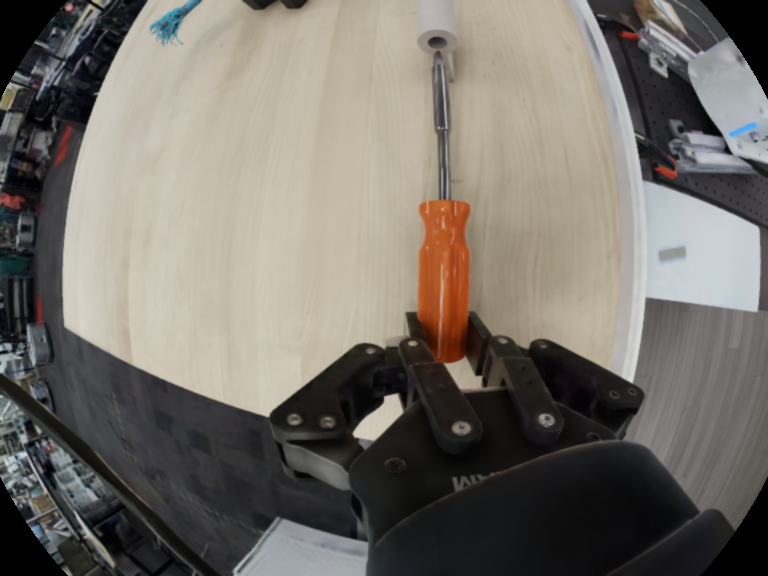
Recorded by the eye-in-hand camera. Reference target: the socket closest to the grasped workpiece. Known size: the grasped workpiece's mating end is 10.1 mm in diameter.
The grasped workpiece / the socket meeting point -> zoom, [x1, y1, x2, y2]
[380, 10, 480, 110]
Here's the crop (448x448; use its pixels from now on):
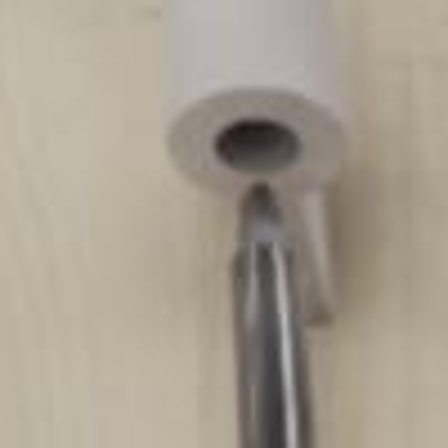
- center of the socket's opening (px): (258, 147)
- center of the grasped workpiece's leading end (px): (258, 187)
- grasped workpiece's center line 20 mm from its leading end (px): (267, 291)
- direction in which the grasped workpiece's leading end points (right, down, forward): [0.01, -0.99, -0.11]
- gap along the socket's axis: 0.70 cm
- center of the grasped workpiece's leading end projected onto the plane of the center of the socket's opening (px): (257, 156)
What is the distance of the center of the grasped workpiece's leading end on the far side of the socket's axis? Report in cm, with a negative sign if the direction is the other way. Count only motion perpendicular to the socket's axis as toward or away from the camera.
+0.20
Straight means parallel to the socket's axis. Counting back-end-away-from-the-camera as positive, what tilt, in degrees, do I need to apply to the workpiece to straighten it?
-4 degrees
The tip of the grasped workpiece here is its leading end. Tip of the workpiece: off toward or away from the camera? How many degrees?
Toward, 4°
